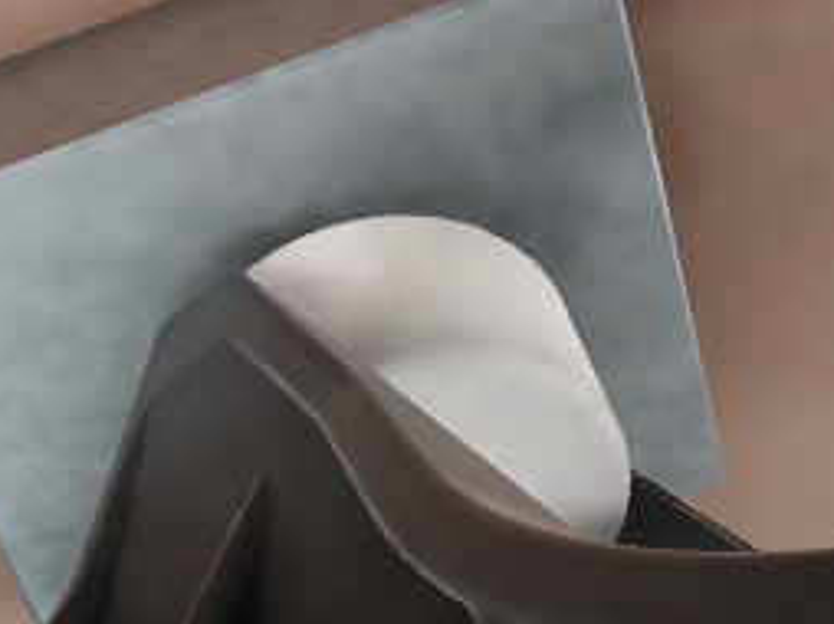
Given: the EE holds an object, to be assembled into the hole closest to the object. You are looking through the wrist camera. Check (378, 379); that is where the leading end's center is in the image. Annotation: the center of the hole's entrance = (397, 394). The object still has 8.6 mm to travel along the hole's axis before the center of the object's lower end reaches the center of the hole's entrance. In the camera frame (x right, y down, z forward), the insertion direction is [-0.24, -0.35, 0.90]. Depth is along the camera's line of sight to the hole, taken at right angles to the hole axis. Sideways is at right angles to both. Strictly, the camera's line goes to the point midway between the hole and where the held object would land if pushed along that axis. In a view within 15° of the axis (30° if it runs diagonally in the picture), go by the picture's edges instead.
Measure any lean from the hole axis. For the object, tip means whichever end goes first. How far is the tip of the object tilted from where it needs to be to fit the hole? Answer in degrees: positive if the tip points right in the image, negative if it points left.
+7°

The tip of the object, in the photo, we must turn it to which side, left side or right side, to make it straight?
left

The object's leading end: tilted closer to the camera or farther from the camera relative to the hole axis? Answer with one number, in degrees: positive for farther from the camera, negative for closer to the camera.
-4

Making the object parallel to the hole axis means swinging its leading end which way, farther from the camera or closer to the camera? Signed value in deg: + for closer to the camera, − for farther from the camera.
-4

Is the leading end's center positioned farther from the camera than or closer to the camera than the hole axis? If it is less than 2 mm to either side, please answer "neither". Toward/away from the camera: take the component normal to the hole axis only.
Closer
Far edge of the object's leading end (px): (443, 505)
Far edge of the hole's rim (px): (463, 526)
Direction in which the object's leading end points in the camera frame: [-0.16, -0.46, 0.87]
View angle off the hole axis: 38°
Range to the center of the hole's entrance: 16.0 cm
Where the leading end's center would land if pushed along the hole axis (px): (355, 333)
